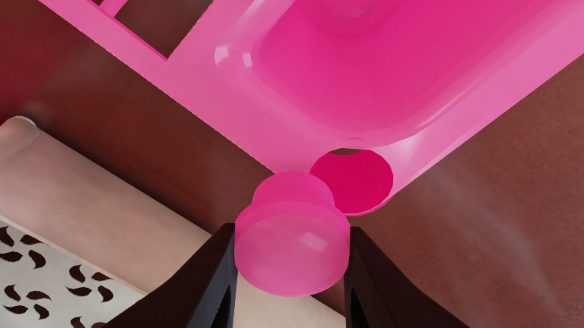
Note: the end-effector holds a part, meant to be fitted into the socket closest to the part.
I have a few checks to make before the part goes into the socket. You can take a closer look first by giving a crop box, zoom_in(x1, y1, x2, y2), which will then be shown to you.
zoom_in(150, 38, 440, 328)
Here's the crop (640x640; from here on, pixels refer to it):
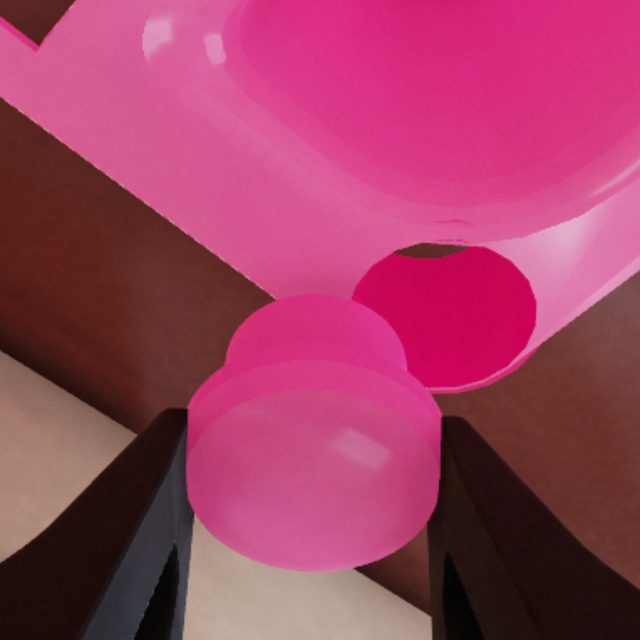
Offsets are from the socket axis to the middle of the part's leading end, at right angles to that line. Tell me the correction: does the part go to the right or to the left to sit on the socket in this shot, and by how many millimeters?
To the right, 15.9 millimeters
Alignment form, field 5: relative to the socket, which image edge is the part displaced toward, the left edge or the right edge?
Left edge
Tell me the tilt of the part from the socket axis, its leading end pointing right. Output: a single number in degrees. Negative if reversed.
-1
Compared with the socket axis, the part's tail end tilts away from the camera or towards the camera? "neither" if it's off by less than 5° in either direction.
neither
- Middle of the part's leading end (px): (315, 367)
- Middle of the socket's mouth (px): (441, 316)
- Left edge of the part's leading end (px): (226, 371)
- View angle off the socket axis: 37°
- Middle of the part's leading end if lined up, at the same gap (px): (446, 361)
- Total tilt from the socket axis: 1°
